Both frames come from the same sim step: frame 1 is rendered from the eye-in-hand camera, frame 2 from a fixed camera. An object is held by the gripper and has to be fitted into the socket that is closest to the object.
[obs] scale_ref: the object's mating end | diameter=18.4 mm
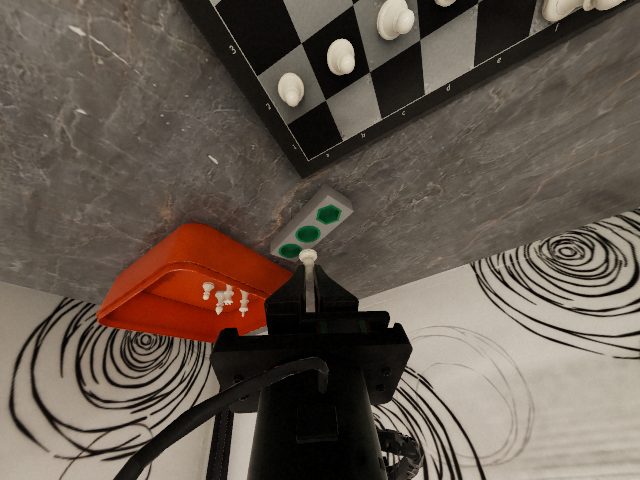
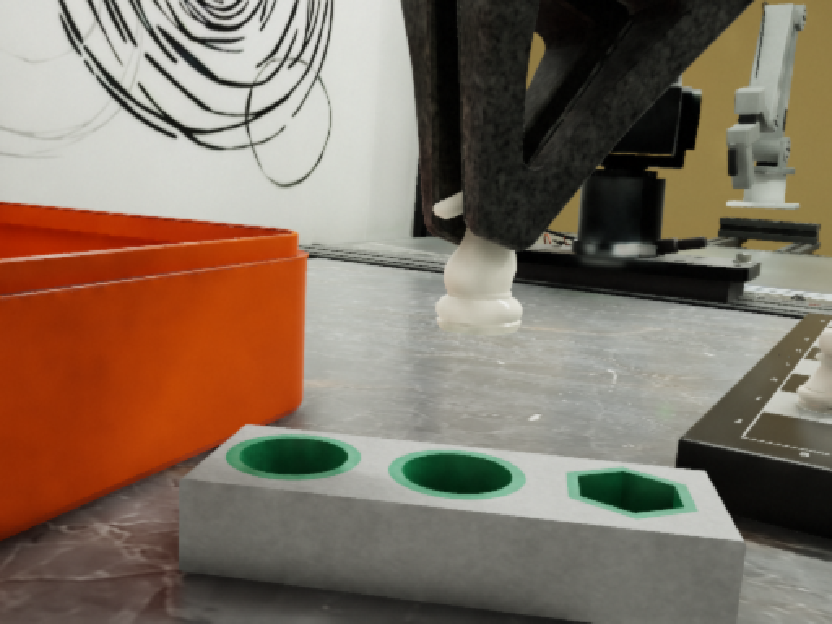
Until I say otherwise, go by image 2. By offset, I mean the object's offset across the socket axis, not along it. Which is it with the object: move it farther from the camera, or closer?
Move it closer to the camera, 5.4 mm.
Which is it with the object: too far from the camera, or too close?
Too far from the camera, 5.4 mm.
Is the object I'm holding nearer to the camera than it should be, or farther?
It's farther than it should be.
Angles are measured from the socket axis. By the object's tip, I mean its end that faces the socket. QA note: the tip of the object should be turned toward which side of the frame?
Left
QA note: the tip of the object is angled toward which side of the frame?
Right
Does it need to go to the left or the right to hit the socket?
left
